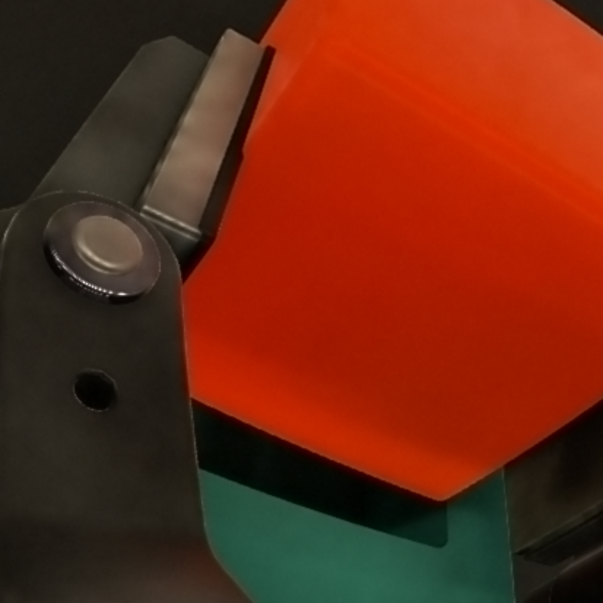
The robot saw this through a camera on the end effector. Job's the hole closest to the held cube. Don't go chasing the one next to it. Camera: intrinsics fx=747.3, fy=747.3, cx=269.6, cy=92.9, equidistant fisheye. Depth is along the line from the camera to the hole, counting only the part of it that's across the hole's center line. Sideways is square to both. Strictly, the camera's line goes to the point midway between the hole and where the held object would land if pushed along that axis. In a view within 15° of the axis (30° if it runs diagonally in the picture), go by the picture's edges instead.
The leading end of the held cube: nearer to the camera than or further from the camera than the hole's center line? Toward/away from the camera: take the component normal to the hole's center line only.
further
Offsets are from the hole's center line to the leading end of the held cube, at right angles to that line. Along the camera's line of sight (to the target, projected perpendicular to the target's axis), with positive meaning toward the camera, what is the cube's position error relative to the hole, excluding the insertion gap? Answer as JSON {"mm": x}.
{"mm": -6.4}
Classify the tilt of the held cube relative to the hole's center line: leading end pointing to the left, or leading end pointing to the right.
left
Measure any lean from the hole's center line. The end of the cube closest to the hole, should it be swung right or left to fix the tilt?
It should be swung right.
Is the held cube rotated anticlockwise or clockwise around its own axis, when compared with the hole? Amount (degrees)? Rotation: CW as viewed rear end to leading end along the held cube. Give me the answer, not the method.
1.8 degrees clockwise
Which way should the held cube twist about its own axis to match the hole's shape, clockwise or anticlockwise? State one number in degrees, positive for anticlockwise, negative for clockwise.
1.8
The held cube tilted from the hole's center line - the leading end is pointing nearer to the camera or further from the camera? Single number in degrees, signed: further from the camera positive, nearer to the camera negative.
3.2
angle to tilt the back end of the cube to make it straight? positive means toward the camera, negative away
-3.2°
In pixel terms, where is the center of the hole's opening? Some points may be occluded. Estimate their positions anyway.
(297, 344)
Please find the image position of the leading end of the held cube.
(311, 304)
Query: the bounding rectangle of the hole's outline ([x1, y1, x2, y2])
[77, 164, 448, 552]
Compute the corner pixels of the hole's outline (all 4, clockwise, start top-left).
(176, 164), (434, 292), (448, 552), (77, 415)
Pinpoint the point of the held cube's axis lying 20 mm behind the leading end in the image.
(390, 220)
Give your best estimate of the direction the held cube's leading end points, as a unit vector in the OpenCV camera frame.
[-0.48, 0.71, 0.52]
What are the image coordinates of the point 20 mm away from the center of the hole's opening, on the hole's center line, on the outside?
(376, 255)
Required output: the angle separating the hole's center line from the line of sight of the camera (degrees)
48.0
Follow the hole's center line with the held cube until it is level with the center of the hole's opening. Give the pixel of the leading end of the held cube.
(304, 312)
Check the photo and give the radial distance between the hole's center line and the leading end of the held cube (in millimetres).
6.8
